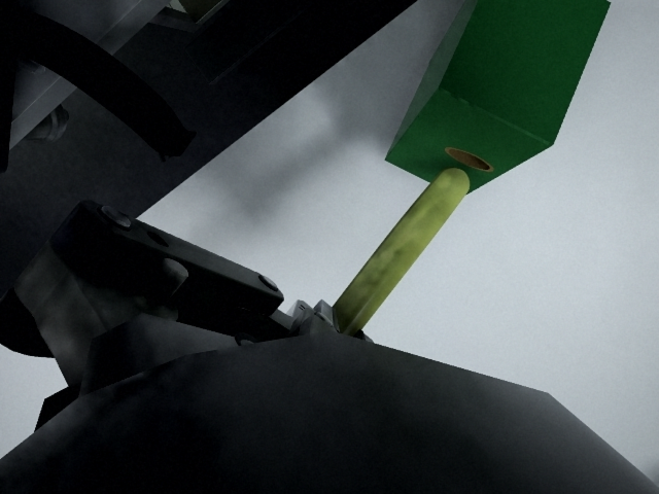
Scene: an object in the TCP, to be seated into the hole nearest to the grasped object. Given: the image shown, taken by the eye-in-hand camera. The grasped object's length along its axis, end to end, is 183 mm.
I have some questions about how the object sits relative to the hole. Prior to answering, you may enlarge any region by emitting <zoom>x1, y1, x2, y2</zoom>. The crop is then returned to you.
<zoom>330, 100, 540, 310</zoom>
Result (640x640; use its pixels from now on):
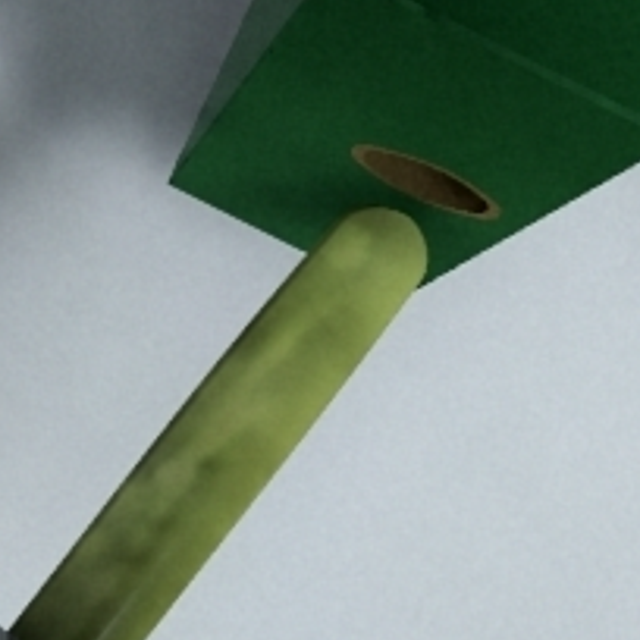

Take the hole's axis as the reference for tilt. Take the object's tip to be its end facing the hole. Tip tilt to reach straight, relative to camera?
2° away from the camera.

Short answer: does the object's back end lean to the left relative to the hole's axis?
yes

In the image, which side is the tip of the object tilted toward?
Right

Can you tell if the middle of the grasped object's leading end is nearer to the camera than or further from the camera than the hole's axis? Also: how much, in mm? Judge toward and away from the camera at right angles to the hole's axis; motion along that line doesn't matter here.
further, 6.8 mm

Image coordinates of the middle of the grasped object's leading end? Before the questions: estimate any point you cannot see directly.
(400, 222)

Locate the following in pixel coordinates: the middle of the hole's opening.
(425, 182)

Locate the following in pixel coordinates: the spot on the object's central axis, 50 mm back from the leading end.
(151, 540)

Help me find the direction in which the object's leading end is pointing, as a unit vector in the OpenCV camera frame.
[0.62, -0.78, 0.07]

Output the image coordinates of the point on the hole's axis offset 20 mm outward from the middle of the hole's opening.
(360, 330)

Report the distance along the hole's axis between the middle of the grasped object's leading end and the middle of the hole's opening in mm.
2.9 mm

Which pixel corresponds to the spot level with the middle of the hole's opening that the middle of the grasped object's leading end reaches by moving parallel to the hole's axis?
(409, 202)

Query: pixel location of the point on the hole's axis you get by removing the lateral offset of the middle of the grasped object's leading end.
(415, 203)
